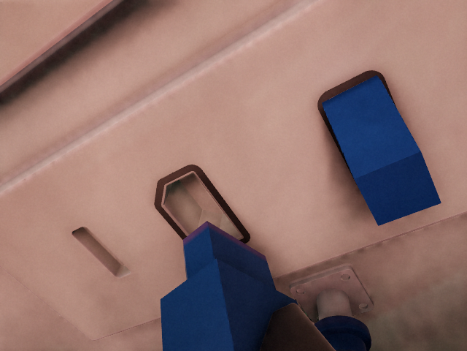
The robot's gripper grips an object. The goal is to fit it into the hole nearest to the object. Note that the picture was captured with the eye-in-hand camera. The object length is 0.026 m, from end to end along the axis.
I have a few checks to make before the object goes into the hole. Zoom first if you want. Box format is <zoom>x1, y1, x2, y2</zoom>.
<zoom>160, 111, 400, 351</zoom>
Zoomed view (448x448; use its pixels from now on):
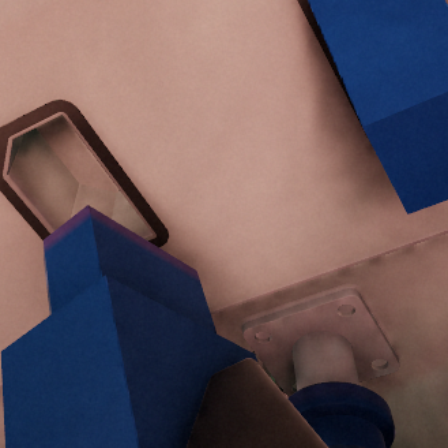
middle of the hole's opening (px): (72, 195)
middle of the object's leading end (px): (117, 261)
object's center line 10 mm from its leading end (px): (136, 350)
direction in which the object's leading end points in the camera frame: [-0.19, -0.63, 0.75]
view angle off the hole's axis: 40°
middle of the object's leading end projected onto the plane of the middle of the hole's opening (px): (126, 197)
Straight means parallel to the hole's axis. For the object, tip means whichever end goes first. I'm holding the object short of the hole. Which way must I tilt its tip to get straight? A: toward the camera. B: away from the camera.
B
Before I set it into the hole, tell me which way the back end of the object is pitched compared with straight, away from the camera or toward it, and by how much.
Away from the camera by 5°
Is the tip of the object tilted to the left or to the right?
The tip is tilted to the left.
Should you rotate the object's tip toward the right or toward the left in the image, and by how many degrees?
Toward the right, 17°
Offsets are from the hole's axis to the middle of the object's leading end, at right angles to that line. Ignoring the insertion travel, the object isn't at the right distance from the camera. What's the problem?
It's too close to the camera.
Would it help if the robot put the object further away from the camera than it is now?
Yes
